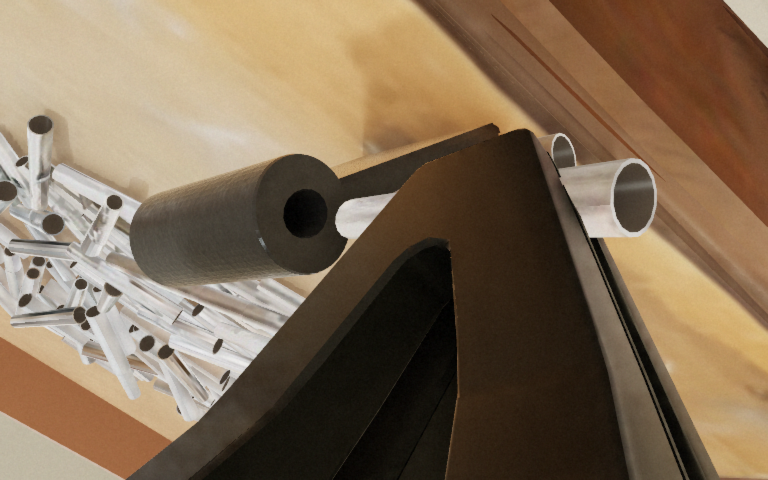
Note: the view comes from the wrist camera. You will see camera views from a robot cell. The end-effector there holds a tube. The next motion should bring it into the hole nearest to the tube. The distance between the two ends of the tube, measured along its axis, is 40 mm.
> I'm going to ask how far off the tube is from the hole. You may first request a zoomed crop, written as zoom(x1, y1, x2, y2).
zoom(220, 160, 400, 340)
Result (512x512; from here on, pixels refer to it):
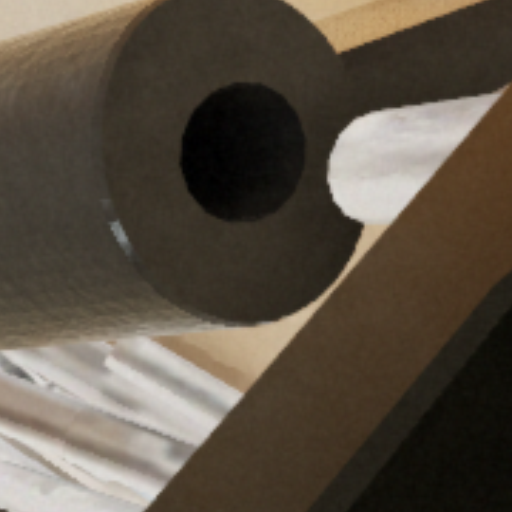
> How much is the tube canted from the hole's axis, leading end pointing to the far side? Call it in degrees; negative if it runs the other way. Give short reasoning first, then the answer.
If it were straight, the tube would be seen about 43° from end-on
It's seen about 39° from end-on
Its back end leans 43 - 39 = 4° to the near side, so its leading end points to the far side
=> 4
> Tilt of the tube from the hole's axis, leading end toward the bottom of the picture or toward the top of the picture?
up
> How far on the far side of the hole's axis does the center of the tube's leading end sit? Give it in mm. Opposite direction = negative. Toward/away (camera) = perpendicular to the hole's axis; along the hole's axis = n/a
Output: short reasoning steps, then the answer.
Leading end at [378, 167], hole at [244, 152]
Gap along the axis ≈ 12.8 mm
Pushed straight in, it lands at [207, 196]
Its miss has a component of 44.7 px to the near side
Scale that way ≈ 15.4 px/mm
Offset = 44.7 / 15.4 = 2.9 mm
=> -2.9
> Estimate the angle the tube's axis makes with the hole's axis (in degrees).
5
